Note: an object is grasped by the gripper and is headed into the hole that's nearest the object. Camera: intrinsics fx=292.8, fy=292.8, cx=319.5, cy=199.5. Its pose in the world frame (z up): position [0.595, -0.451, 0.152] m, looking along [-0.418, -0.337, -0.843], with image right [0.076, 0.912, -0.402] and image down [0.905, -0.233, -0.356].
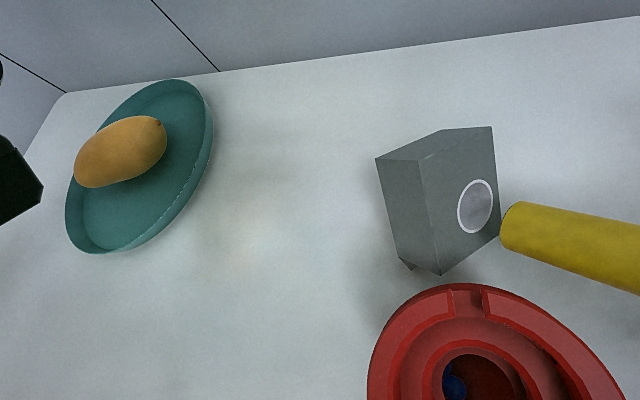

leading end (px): (514, 224)
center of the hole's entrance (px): (475, 206)
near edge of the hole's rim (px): (460, 203)
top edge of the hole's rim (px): (481, 182)
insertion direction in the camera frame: [-0.46, -0.15, 0.88]
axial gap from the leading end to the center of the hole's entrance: 17.0 mm
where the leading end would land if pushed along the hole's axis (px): (474, 216)
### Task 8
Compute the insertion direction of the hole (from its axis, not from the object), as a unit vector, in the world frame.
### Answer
[-0.54, -0.68, -0.50]
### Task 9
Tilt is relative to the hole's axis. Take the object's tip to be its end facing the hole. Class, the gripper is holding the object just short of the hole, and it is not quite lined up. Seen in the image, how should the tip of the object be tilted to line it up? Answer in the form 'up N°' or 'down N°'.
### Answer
down 4°
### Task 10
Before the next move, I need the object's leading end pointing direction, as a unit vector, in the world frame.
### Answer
[-0.59, -0.65, -0.47]
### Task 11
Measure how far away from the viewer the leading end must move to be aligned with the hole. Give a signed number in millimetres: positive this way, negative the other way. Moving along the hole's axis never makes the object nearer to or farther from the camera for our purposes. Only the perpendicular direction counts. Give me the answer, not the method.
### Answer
-0.8
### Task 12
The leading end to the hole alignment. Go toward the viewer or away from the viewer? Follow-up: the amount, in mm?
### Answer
0.8 mm toward
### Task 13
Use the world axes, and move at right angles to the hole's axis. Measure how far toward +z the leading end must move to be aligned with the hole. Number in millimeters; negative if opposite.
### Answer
2.1
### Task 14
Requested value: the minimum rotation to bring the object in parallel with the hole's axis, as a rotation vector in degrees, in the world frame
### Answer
[0, -2, 3]
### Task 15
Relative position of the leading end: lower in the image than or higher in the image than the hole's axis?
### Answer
lower
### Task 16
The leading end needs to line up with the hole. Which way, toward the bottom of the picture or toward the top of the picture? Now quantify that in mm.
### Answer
4.3 mm up
